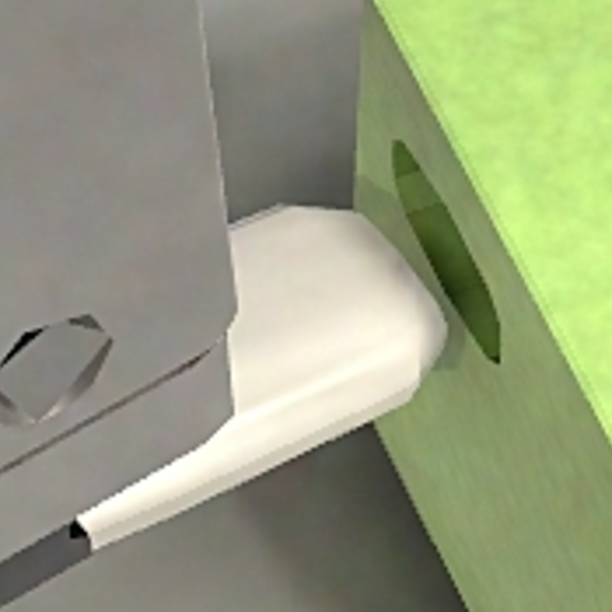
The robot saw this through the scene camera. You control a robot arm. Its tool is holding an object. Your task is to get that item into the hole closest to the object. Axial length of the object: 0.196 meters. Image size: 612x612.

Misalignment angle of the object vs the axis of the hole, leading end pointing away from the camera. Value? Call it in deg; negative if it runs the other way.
+9

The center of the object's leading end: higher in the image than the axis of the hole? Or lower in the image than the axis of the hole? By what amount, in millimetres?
1 mm lower

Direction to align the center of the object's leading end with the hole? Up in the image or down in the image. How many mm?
1 mm up

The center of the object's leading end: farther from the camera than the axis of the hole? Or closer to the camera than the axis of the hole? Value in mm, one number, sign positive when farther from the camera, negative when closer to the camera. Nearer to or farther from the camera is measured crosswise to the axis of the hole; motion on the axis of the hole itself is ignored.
+2

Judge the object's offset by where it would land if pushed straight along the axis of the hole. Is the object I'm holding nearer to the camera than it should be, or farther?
It's farther than it should be.

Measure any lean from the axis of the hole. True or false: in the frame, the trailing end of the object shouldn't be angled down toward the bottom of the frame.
True

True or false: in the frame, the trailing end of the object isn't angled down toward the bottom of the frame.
False

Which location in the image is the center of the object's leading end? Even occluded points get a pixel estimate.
(408, 274)

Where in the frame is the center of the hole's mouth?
(445, 250)

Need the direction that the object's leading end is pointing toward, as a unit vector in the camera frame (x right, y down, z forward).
[0.85, -0.37, 0.37]

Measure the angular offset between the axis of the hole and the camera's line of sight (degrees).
75

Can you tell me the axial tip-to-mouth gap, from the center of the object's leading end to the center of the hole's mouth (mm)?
3

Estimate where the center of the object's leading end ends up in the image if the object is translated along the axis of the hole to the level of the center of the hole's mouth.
(443, 261)
